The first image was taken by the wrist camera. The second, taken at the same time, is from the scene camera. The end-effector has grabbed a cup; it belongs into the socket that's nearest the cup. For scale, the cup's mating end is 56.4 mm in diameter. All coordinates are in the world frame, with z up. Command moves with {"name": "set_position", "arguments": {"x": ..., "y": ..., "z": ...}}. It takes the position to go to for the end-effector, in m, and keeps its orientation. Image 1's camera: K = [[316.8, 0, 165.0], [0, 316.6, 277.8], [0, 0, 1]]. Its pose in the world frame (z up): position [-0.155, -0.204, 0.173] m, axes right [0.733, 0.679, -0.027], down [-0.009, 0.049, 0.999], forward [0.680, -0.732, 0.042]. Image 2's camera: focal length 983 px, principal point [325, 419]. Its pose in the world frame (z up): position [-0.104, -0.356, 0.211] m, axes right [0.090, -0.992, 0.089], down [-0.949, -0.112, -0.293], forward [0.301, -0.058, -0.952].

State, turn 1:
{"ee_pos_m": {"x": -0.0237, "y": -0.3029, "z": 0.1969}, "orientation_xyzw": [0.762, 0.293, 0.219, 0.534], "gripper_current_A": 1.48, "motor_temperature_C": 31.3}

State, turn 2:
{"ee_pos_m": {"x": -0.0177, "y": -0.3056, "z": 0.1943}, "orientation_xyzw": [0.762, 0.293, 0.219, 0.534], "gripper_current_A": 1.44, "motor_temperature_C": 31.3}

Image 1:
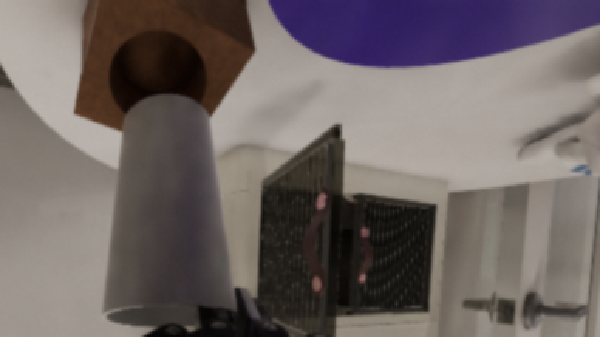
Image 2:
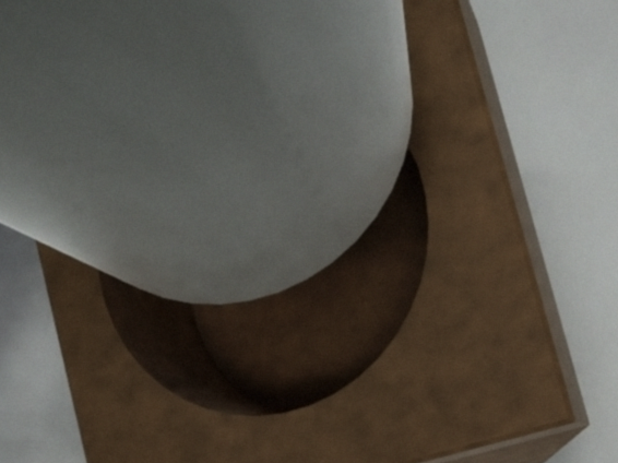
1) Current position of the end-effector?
{"x": -0.0177, "y": -0.3056, "z": 0.1943}
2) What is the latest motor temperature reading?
31.3 C
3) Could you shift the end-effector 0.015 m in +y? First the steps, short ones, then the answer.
Now at {"x": -0.0177, "y": -0.3056, "z": 0.1943}
Move by {"x": 0.0000, "y": 0.0150, "z": 0.0000}
x: -0.0177 + 0.0000 = -0.0177
y: -0.3056 + 0.0150 = -0.2906
z: 0.1943 + 0.0000 = 0.1943
So: {"name": "set_position", "arguments": {"x": -0.0177, "y": -0.2906, "z": 0.1943}}
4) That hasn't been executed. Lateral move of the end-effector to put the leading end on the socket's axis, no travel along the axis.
{"name": "set_position", "arguments": {"x": -0.0287, "y": -0.3019, "z": 0.1891}}
